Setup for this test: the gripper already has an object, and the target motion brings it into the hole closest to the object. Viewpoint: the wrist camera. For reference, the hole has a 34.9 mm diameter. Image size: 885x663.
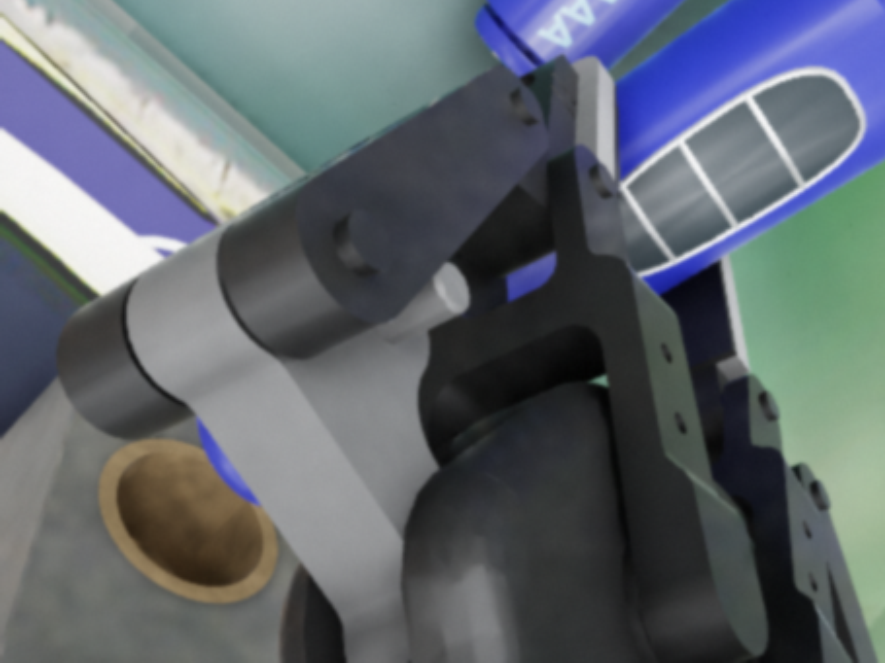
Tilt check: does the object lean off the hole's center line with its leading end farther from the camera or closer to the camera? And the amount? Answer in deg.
1° closer
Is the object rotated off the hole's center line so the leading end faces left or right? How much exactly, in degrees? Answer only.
12° left
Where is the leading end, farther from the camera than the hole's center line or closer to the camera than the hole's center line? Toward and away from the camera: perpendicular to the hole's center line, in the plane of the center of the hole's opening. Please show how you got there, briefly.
Leading end at (246, 446), hole at (193, 516)
Gap along the axis ≈ 30.1 mm
Pushed straight in, it lands at (149, 547)
Its miss has a component of 52.8 px closer to the camera
Scale that way ≈ 3.48 px/mm
Offset = 52.8 / 3.48 = 15.2 mm
Final answer: Closer
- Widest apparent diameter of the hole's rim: 164 px
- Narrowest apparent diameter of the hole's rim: 112 px
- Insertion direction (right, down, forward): [-0.70, 0.71, 0.14]
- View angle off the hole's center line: 53°
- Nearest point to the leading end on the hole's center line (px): (284, 422)
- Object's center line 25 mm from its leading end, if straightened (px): (330, 358)
